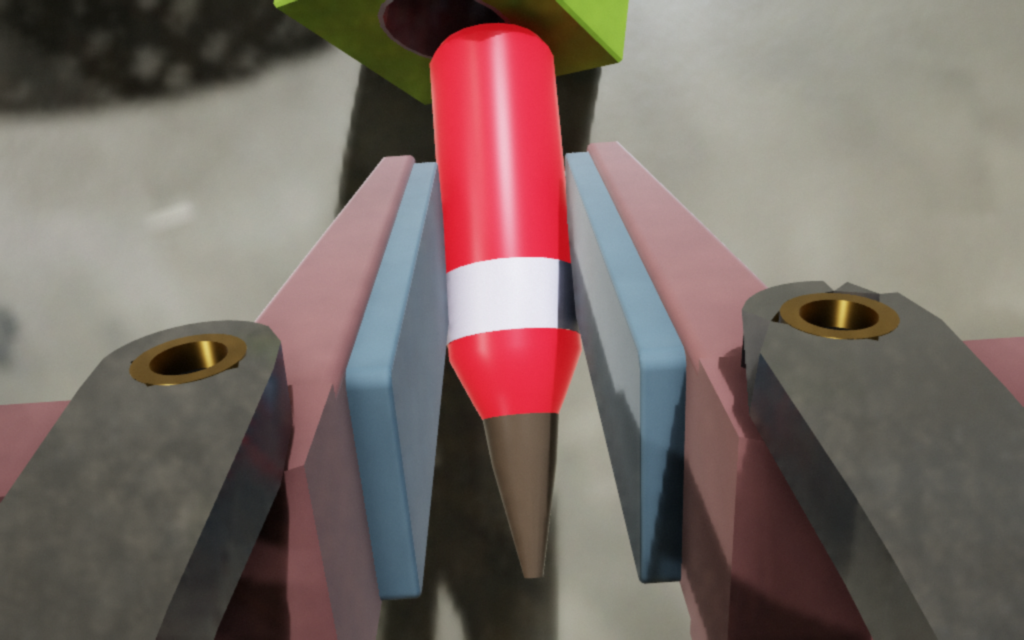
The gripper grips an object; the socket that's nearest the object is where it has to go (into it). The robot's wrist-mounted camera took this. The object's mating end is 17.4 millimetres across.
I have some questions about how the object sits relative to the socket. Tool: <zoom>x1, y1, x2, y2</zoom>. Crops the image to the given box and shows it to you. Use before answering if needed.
<zoom>190, 0, 760, 570</zoom>
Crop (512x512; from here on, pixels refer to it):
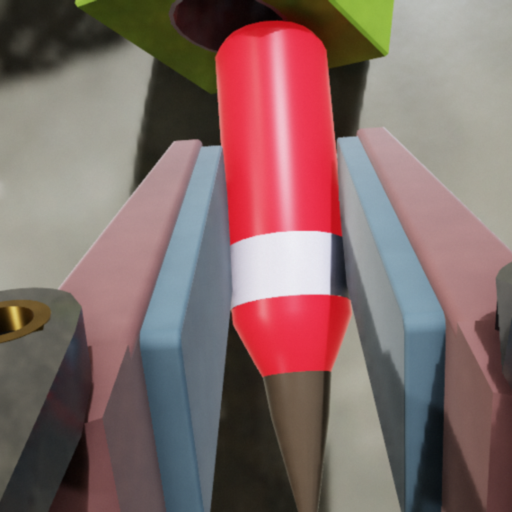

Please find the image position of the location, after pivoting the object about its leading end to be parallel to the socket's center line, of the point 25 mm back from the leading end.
[249, 196]

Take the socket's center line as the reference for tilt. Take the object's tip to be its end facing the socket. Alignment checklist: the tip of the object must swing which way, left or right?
right

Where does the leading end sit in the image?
[270, 46]

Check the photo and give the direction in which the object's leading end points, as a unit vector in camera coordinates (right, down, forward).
[-0.08, -0.98, 0.20]

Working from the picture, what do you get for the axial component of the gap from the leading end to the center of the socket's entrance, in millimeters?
3

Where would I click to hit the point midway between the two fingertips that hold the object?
[284, 209]

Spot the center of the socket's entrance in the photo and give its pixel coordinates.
[230, 26]

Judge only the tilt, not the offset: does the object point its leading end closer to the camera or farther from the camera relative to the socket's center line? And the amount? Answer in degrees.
2 degrees farther

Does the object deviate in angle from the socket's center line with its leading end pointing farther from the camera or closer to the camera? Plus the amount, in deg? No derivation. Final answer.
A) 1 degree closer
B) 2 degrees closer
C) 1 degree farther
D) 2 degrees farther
D

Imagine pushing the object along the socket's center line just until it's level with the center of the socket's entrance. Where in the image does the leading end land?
[272, 31]

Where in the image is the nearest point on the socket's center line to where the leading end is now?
[228, 41]
